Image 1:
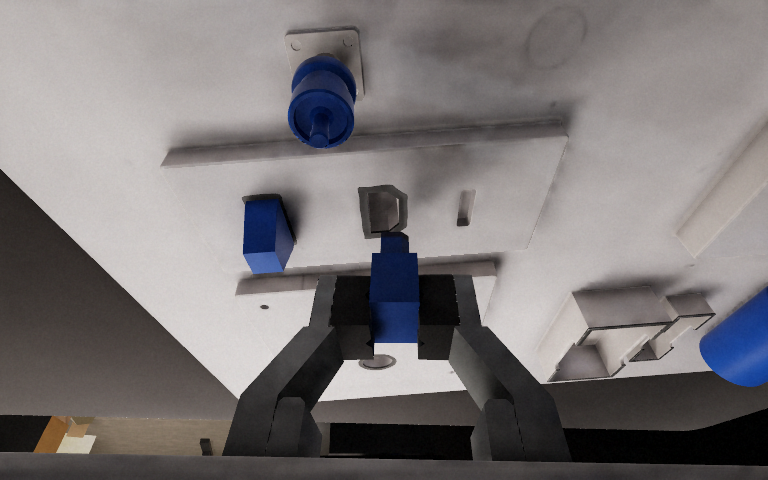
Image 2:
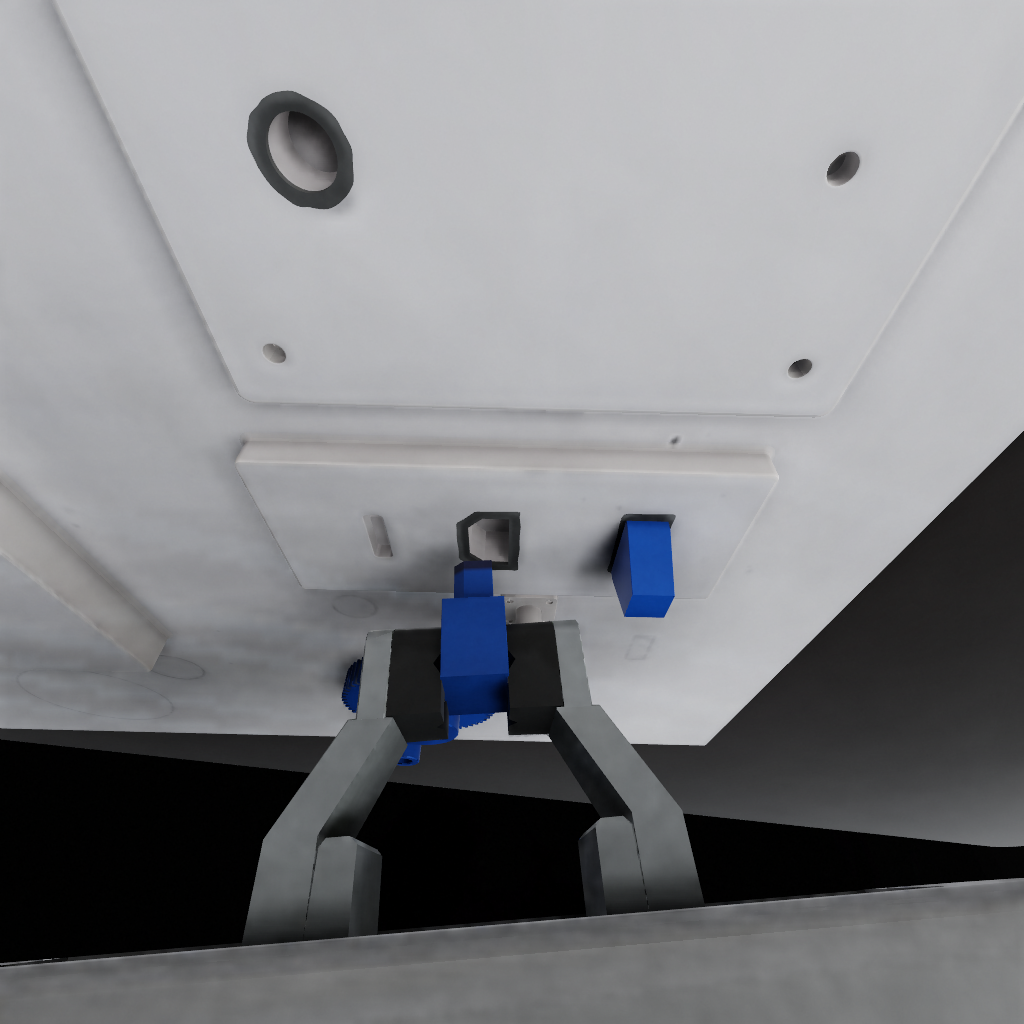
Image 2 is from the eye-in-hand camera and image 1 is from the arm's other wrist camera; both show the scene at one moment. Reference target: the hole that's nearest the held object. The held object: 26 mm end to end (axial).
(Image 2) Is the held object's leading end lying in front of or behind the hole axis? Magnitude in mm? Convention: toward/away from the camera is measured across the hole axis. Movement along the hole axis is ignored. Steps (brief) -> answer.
Image 2: leading end at (474, 581), hole at (488, 542)
Image 1: leading end at (395, 250), hole at (384, 213)
Let g be the gap along the axis, d the offset away from image 2's camera, and s the offset to the right in image 2
s ≈ -2.8 mm
In image 2 it looks 8.9 mm out along the axis: 0.79 g + 0.61 d + 0.01 s = 8.9
In image 1 it looks 11.6 mm out along the axis: 0.7 g - 0.72 d - 0.06 s = 11.6
Solving: g = 13.5 mm, d = -2.8 mm
Answer: 2.8 mm in front
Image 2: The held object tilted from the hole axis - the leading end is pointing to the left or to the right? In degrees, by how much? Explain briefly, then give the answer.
Leading end at (474, 581)
20 mm back along its center line: (475, 666)
If it were straight, that would be at (467, 665)
The difference has a component of 8.5 px to the right
At about 4.99 px/mm, that's 8.5 / 4.99 = 1.7 mm
Its back end leans asin(1.7 / 20) = 5° that way, so its leading end points to the left
Answer: 5 degrees left
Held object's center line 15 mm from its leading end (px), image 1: (395, 289)
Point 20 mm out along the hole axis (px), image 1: (388, 261)
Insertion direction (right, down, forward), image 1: [-0.06, -0.74, 0.67]
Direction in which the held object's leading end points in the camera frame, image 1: [0.03, -0.73, 0.68]
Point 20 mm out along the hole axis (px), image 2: (484, 614)
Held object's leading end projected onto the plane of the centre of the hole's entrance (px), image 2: (477, 534)
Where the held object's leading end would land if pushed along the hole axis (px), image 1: (392, 219)
